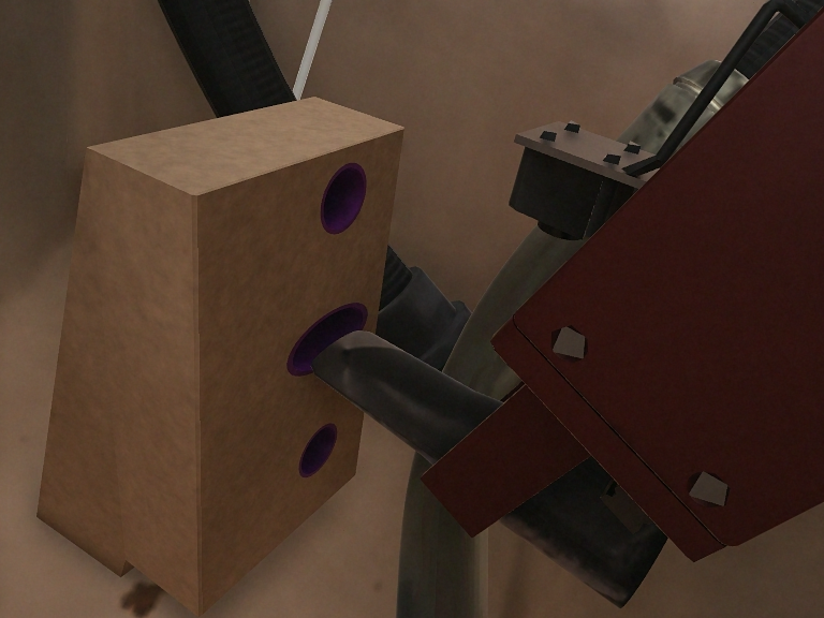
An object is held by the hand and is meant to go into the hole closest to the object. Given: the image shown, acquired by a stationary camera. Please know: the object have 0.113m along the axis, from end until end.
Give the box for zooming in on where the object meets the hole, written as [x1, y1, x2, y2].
[240, 108, 750, 618]
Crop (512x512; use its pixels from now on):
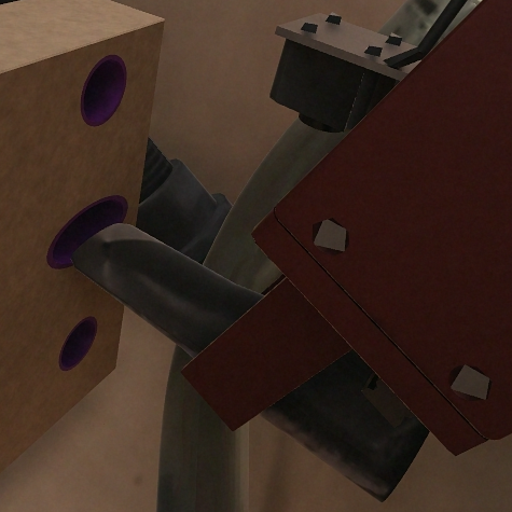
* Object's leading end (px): (97, 240)

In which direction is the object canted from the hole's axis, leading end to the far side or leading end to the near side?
Near side
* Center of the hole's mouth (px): (90, 231)
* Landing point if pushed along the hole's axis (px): (90, 237)
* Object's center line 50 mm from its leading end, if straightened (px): (227, 308)

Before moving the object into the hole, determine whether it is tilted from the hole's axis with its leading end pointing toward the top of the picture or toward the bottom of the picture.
Up

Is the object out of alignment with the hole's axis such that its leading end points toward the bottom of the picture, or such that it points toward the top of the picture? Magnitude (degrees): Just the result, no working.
Up, 5.5°
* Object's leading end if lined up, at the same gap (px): (96, 234)
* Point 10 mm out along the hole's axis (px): (114, 243)
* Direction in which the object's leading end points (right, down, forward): [-0.81, -0.49, 0.33]

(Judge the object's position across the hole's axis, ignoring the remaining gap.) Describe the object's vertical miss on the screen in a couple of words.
Too far down
